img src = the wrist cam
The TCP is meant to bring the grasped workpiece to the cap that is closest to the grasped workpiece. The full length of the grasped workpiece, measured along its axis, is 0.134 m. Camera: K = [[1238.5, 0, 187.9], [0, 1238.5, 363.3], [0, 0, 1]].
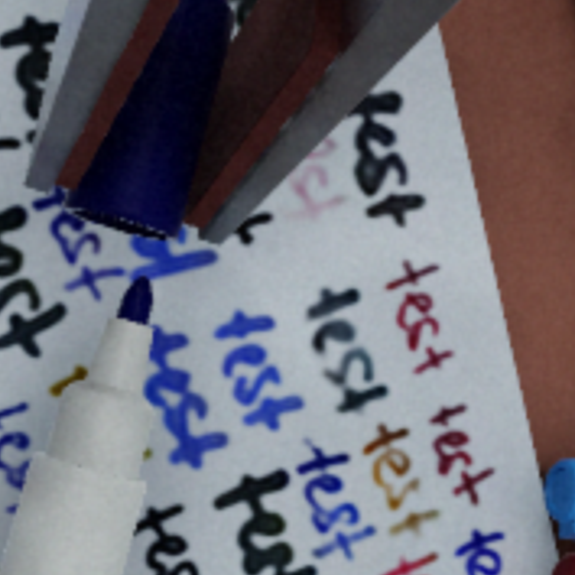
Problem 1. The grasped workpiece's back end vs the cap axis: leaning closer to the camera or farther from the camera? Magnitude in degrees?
closer, 2°
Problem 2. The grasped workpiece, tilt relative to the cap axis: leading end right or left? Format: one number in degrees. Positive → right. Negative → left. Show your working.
Leading end at (145, 275)
30 mm back along its center line: (84, 489)
If it were straight, that would be at (86, 489)
The difference has a component of 2.6 px left
At about 7.47 px/mm, that's 2.6 / 7.47 = 0.3 mm
Its back end leans asin(0.3 / 30) = 1° that way, so its leading end points right
Answer: +1
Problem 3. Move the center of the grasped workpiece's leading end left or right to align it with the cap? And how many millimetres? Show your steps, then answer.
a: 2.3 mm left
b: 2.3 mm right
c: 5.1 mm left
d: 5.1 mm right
Leading end at (145, 275), cap at (119, 225)
Gap along the axis ≈ 5.8 mm
Pushed straight in, it lands at (156, 233)
Its miss has a component of 37.5 px right
Scale that way ≈ 7.39 px/mm
Offset = 37.5 / 7.39 = 5.1 mm
Answer: c
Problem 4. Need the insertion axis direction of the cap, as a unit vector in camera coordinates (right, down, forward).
[0.26, -0.97, 0.02]
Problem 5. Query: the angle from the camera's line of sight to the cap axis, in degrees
84°
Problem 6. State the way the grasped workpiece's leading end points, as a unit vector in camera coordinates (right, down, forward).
[0.27, -0.96, 0.05]
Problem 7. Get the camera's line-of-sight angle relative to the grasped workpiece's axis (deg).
83°
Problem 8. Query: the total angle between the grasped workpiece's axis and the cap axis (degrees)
2°
